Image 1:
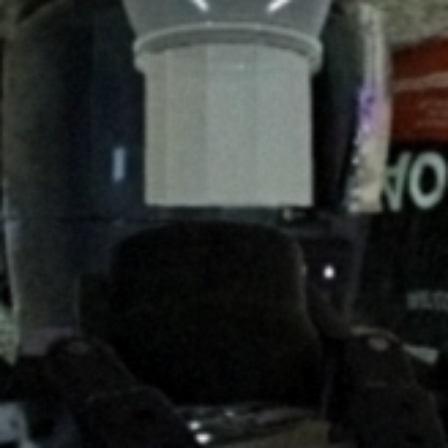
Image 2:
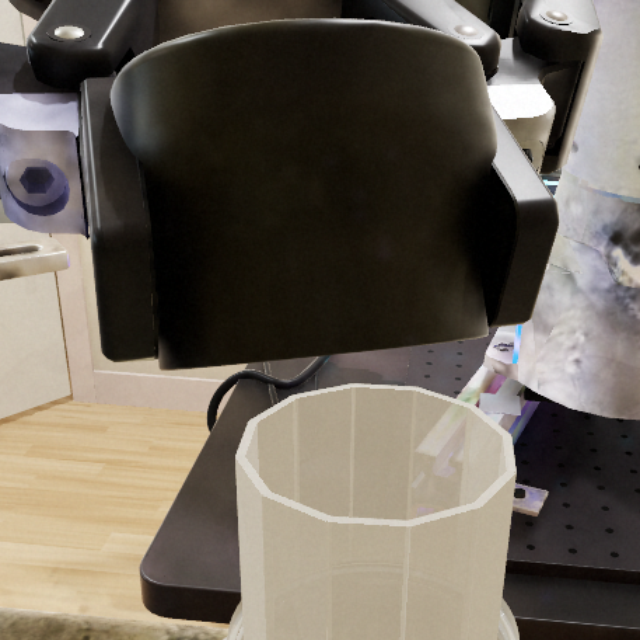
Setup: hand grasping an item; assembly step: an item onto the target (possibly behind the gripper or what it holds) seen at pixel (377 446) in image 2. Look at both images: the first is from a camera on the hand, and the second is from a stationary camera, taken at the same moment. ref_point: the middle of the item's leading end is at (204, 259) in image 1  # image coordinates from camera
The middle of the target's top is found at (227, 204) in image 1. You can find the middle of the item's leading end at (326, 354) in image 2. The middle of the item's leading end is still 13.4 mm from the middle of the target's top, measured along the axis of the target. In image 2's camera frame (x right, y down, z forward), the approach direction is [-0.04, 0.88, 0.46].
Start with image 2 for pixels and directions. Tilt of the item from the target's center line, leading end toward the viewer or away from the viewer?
Toward

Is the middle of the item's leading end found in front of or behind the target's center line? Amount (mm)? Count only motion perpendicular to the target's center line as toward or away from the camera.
Behind, 2.9 mm

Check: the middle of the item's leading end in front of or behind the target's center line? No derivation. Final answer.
Behind

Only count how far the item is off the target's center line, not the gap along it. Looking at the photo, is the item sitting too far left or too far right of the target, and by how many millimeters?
Too far left, 7.7 mm

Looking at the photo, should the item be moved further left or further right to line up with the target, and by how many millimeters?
Further right, 7.7 mm

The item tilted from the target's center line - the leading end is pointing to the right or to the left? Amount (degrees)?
Right, 7°

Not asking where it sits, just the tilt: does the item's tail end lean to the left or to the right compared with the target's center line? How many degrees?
Left, 7°
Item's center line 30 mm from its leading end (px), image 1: (209, 382)
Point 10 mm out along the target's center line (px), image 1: (227, 244)
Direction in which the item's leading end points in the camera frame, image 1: [0.02, -0.90, 0.44]
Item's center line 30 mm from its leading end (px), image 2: (304, 143)
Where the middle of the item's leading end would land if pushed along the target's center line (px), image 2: (326, 435)
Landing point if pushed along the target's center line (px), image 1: (205, 203)

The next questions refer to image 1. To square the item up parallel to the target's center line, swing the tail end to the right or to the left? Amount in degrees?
Left, 5°

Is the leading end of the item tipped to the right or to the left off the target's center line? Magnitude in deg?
Left, 5°
